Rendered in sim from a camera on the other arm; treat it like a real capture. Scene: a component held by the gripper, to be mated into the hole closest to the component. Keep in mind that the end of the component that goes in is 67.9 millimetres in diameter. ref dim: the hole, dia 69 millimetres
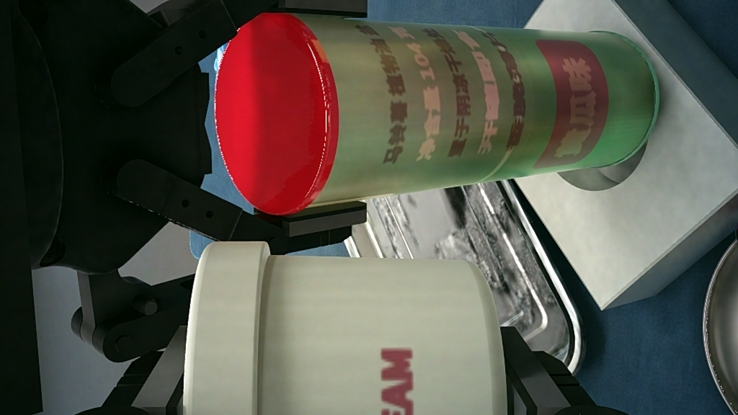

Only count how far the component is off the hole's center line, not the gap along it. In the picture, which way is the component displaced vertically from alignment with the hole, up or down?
Up
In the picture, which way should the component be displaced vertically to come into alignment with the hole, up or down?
Down
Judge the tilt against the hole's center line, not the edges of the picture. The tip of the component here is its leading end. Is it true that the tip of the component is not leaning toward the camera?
Yes
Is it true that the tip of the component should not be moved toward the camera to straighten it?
No
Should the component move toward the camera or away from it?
away
